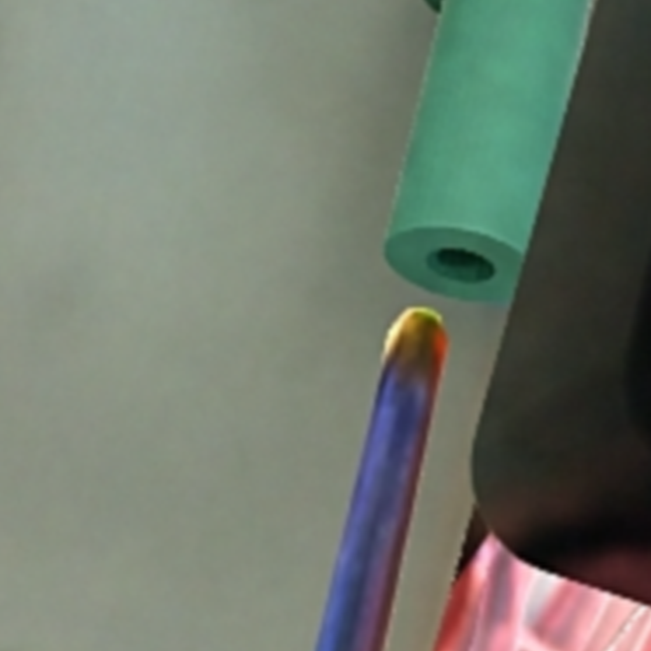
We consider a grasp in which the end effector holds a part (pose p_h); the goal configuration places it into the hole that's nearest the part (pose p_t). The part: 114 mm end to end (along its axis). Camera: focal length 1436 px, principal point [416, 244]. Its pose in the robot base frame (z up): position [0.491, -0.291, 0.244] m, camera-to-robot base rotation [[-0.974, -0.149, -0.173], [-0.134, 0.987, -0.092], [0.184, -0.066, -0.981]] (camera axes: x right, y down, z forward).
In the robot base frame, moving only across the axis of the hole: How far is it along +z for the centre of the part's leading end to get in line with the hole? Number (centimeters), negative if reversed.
0.42
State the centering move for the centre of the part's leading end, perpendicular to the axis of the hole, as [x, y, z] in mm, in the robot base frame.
[-3.0, -1.1, 4.2]
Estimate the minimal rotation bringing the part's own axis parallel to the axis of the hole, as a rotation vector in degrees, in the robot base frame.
[-8, 1, 1]
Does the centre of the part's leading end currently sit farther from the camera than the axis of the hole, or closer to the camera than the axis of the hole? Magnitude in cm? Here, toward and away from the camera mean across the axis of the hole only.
0.38 cm farther
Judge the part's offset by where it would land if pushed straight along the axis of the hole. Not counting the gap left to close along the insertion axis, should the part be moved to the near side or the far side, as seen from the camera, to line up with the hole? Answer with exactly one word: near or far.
near
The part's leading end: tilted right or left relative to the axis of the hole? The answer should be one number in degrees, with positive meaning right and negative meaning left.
-0.2
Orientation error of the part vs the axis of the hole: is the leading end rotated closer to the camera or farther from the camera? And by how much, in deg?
7.8 deg farther
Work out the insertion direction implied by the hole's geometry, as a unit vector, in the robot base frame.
[-0.15, -0.93, -0.35]
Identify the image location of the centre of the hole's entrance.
[460, 265]
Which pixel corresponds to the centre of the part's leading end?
[422, 318]
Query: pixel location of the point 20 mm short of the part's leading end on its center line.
[395, 441]
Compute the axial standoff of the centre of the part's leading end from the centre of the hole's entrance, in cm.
0.75
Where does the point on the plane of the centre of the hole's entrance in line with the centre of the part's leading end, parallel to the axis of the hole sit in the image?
[433, 271]
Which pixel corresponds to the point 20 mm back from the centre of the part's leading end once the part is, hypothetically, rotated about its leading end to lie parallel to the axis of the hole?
[393, 449]
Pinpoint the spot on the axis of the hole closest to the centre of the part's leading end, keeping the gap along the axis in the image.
[450, 312]
